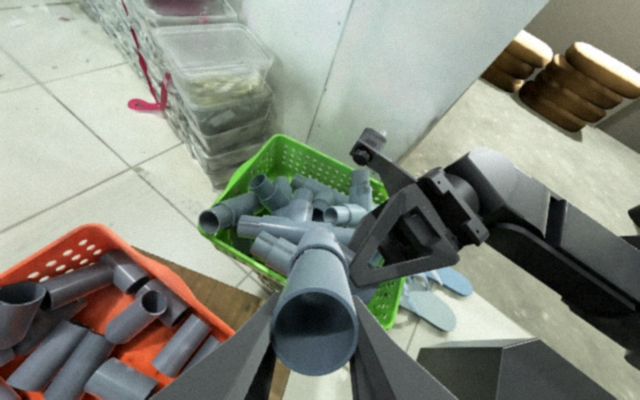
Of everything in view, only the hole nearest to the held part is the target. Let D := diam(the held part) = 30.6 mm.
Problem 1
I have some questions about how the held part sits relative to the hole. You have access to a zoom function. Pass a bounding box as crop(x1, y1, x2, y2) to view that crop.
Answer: crop(230, 200, 390, 360)
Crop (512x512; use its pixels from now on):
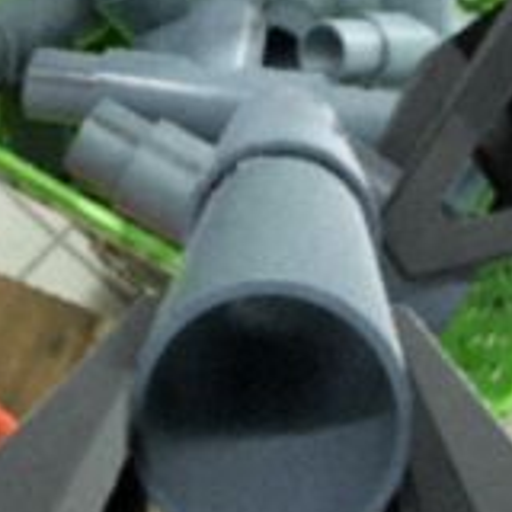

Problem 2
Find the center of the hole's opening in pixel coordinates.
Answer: (281, 238)

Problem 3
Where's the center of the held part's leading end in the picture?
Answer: (282, 241)

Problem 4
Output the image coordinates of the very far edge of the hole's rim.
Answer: (278, 325)

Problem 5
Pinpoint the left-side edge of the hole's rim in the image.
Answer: (194, 235)

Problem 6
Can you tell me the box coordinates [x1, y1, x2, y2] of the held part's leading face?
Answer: [198, 157, 367, 325]

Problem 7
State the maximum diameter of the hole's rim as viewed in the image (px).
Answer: 175

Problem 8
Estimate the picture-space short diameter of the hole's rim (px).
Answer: 171

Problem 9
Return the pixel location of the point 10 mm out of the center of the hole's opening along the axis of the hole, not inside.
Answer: (280, 255)

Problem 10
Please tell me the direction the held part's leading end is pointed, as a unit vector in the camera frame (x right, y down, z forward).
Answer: [0.02, -0.01, 1.00]

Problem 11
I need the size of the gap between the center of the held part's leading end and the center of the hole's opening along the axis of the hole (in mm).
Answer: 7.1

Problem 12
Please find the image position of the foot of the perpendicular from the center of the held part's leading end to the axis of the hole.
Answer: (280, 250)

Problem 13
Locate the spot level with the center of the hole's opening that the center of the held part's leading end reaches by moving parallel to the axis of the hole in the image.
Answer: (282, 230)

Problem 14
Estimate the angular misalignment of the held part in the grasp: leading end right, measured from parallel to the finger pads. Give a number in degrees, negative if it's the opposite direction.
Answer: 1

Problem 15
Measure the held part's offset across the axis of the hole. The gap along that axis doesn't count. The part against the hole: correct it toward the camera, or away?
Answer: away

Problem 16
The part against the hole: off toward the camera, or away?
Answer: toward the camera

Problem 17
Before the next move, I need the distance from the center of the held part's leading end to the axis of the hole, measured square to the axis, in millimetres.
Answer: 1.5
